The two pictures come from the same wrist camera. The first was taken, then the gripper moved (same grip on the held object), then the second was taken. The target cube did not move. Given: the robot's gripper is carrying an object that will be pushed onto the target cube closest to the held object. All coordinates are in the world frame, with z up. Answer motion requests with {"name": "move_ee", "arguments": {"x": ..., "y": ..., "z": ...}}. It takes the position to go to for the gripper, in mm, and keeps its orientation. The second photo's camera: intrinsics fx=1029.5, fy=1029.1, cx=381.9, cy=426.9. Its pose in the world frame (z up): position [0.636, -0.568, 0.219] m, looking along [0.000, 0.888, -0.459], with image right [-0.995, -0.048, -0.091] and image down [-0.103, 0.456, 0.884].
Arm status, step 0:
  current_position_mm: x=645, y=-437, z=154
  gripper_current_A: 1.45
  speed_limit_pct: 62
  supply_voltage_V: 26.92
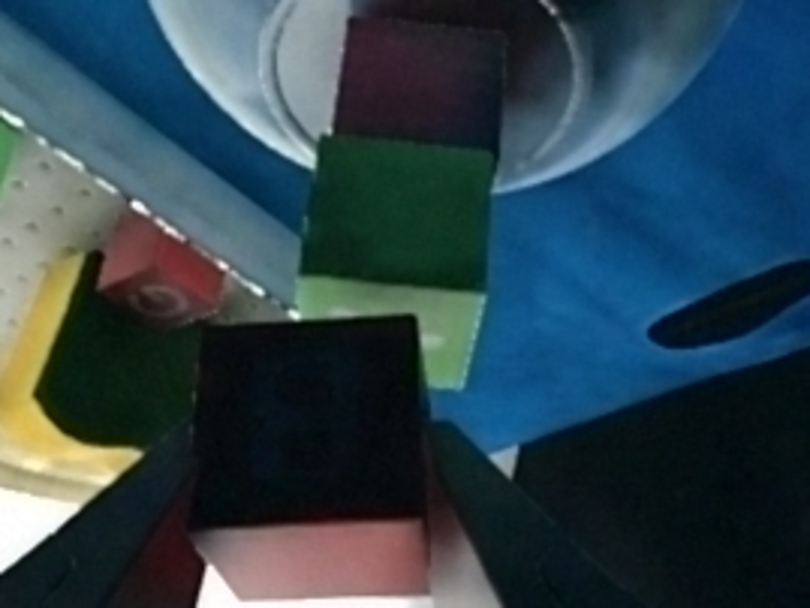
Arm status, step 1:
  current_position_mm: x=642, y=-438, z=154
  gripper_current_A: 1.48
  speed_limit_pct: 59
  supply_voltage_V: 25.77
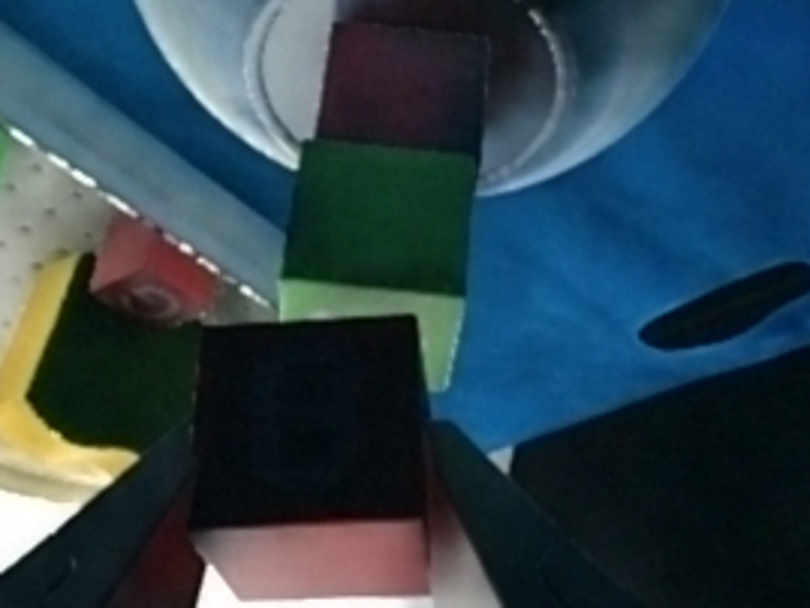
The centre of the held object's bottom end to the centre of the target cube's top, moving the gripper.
{"name": "move_ee", "arguments": {"x": 637, "y": -422, "z": 138}}

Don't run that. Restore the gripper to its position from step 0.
{"name": "move_ee", "arguments": {"x": 645, "y": -437, "z": 154}}

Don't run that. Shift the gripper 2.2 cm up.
{"name": "move_ee", "arguments": {"x": 642, "y": -438, "z": 176}}
